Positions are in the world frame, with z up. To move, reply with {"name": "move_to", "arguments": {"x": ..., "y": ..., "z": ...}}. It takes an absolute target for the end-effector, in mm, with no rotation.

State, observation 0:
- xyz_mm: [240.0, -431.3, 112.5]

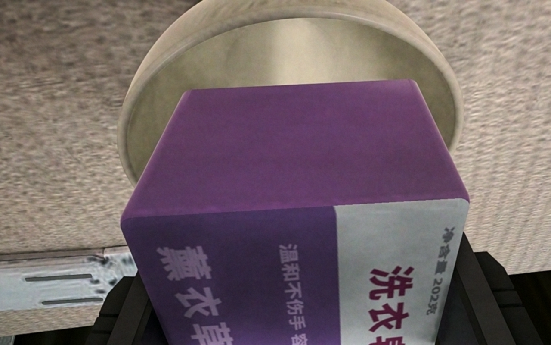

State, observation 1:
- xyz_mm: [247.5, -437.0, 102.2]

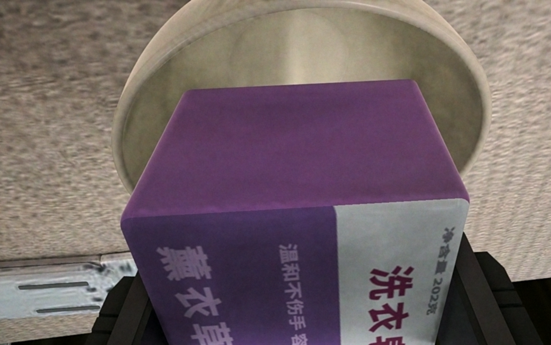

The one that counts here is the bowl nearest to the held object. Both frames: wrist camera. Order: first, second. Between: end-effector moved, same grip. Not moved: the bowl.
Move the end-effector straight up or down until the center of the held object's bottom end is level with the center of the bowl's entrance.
{"name": "move_to", "arguments": {"x": 247.5, "y": -437.0, "z": 87.6}}
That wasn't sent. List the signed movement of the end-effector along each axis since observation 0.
[7.5, -5.7, -10.3]
